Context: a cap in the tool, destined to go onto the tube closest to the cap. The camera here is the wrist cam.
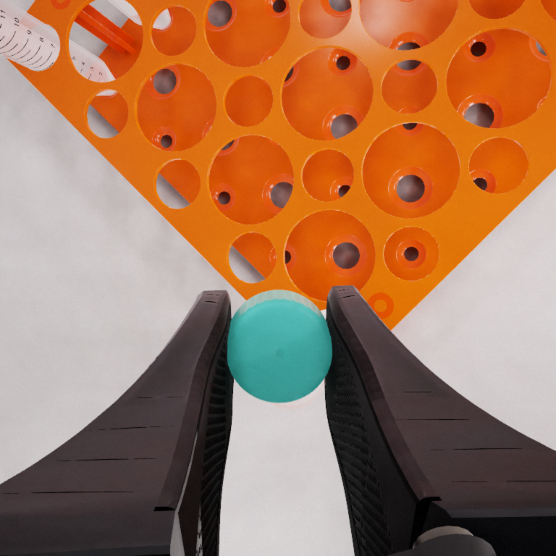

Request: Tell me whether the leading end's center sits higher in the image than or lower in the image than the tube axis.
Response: Higher

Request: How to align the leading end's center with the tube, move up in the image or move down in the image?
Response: Down

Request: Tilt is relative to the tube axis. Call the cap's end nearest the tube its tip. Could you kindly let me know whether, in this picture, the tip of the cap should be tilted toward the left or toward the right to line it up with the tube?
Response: The tip should be tilted toward the right.

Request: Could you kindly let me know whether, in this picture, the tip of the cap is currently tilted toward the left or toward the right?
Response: The tip is tilted toward the left.

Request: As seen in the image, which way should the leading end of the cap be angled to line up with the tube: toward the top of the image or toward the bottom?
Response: bottom

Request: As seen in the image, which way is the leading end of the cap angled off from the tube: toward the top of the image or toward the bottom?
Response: top

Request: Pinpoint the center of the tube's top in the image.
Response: [288, 371]

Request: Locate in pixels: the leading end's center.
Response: [278, 340]

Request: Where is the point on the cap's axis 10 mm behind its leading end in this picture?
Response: [279, 352]

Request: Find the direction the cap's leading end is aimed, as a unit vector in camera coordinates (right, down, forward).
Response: [-0.02, -0.11, 0.99]

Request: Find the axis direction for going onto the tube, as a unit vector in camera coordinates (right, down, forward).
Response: [0.23, -0.04, 0.97]

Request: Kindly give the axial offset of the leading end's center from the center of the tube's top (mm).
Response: 6

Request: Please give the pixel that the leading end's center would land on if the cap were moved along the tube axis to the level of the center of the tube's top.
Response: [285, 336]

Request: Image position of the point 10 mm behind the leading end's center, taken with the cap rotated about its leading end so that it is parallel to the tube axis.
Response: [266, 348]

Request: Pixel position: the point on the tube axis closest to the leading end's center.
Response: [282, 377]
